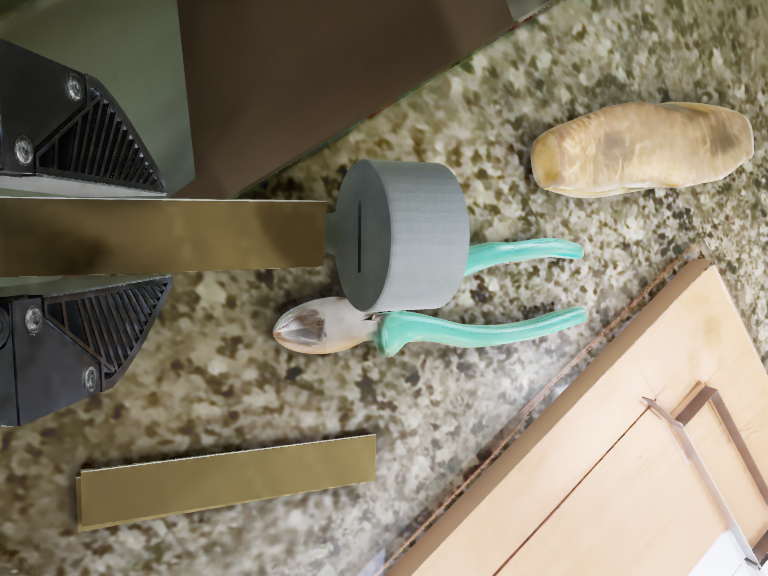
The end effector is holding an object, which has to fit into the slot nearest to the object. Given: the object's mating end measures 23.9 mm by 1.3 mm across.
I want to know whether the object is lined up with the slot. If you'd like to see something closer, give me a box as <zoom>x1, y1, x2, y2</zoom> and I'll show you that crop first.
<zoom>0, 120, 420, 540</zoom>
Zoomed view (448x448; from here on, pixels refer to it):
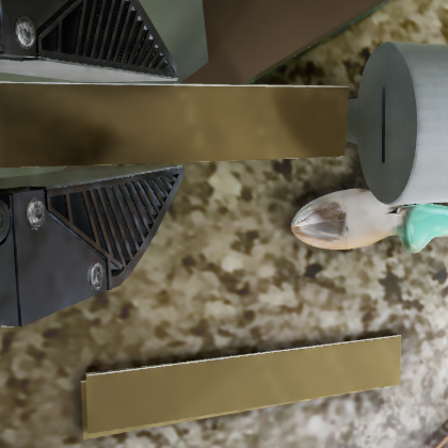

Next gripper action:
Turn the object 12 degrees anticlockwise, as seen from its rear end. Shift the object 1 mm toward the bottom of the picture and 9 mm nearer to the camera. Then push it straight in.

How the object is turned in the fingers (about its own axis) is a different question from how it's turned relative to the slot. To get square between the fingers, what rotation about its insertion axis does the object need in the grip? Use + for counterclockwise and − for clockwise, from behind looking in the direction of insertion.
14°

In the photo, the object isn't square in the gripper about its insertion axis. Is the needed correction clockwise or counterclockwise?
Counterclockwise

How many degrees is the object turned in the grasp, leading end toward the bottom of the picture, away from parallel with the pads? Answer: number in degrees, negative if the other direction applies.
0

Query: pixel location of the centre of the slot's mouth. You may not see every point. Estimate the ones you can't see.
(383, 124)

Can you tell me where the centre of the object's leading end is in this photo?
(346, 121)

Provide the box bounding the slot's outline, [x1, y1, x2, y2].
[381, 85, 385, 163]

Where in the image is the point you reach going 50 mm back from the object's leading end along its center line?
(187, 122)

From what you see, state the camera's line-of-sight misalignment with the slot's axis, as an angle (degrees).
68 degrees

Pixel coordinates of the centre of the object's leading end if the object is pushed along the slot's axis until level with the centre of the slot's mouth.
(373, 121)
